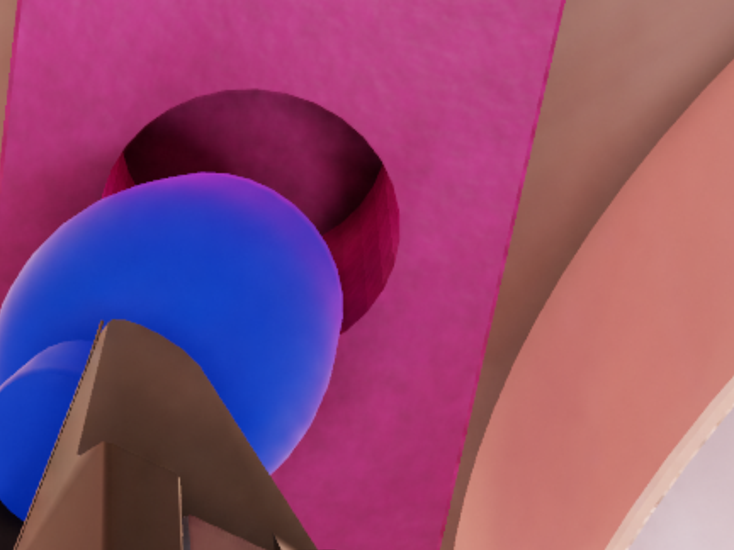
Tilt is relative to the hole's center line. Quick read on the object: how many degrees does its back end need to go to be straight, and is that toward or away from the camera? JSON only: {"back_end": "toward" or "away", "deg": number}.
{"back_end": "away", "deg": 8}
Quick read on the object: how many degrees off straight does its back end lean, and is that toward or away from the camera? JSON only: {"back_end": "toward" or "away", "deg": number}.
{"back_end": "toward", "deg": 8}
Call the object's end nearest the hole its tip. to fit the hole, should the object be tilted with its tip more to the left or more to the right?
left
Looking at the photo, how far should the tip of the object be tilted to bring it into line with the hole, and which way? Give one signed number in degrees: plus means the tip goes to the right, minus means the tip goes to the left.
-15°
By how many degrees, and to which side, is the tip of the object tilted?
15° to the right
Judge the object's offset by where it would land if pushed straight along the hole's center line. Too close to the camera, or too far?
Too far.
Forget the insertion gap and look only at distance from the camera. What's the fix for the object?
Move it toward the camera.
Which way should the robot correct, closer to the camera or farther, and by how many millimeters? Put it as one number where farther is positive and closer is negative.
-4 mm
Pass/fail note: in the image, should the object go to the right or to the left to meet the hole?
To the right
